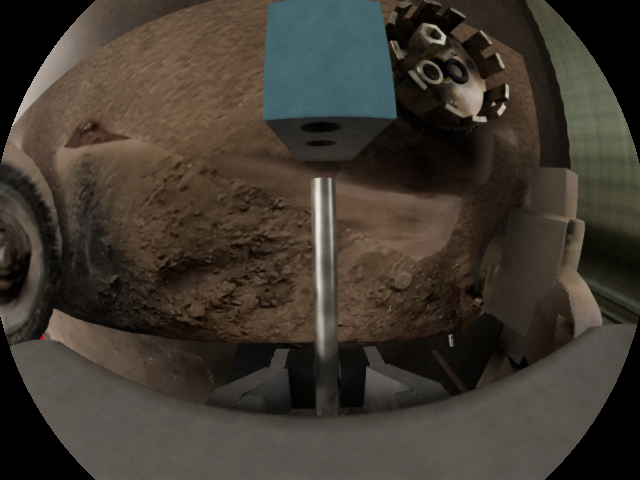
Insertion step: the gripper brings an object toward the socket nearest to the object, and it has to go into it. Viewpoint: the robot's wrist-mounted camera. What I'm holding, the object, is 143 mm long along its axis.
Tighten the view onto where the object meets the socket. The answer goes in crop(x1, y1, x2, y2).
crop(230, 90, 440, 300)
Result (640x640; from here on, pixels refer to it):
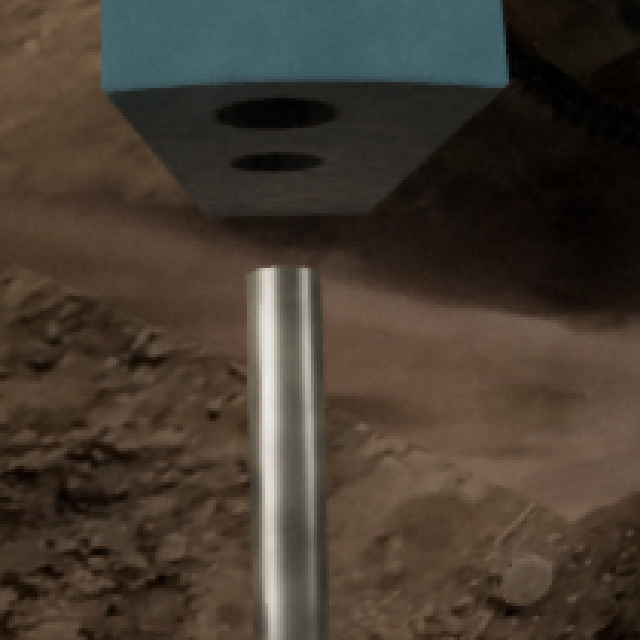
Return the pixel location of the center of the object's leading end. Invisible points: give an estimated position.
x=283, y=277
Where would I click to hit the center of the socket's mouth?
x=277, y=114
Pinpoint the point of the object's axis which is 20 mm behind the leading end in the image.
x=287, y=448
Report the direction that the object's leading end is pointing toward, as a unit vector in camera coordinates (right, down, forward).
[-0.02, -1.00, 0.01]
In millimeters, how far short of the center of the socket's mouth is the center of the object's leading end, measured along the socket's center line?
19.8 mm
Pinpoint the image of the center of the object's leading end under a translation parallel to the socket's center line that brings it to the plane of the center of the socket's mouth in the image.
x=278, y=113
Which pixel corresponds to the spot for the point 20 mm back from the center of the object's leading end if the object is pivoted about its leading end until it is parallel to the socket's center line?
x=287, y=444
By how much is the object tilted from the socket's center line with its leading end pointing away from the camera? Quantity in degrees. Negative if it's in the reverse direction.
14
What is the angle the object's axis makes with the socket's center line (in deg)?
14
